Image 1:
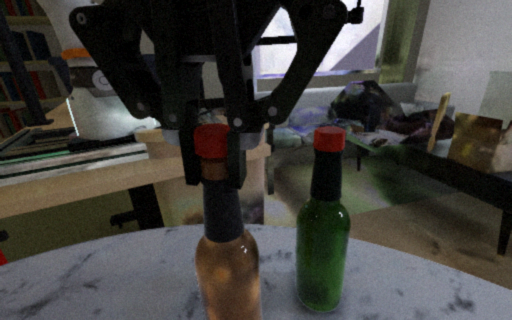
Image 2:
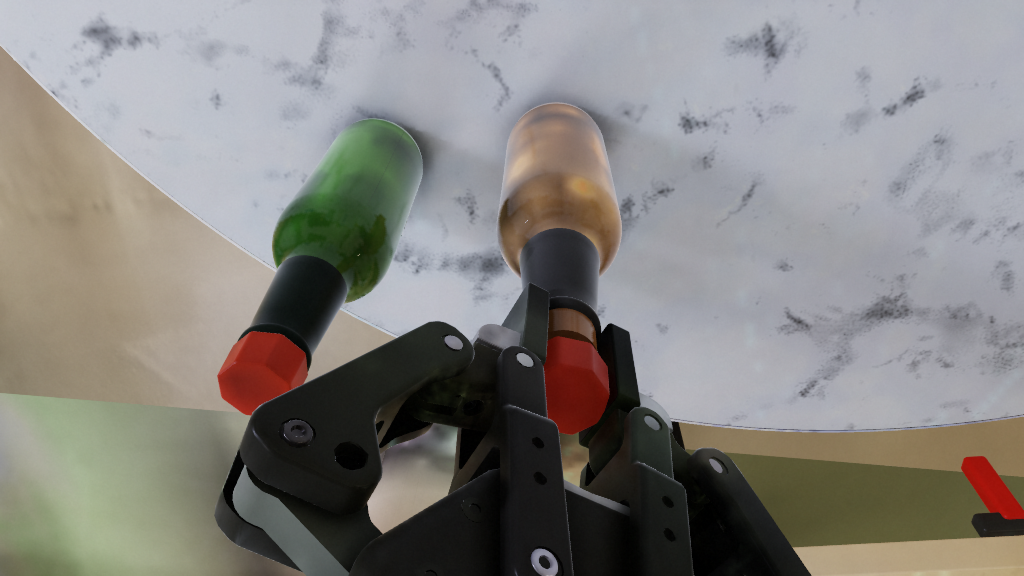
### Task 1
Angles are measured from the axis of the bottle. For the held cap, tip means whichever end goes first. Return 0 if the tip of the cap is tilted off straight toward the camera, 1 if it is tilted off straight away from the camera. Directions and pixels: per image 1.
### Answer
1

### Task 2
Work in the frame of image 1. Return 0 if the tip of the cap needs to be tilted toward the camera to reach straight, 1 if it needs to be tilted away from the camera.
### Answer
0

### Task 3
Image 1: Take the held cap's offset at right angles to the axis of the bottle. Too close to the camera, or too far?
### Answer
Too far.
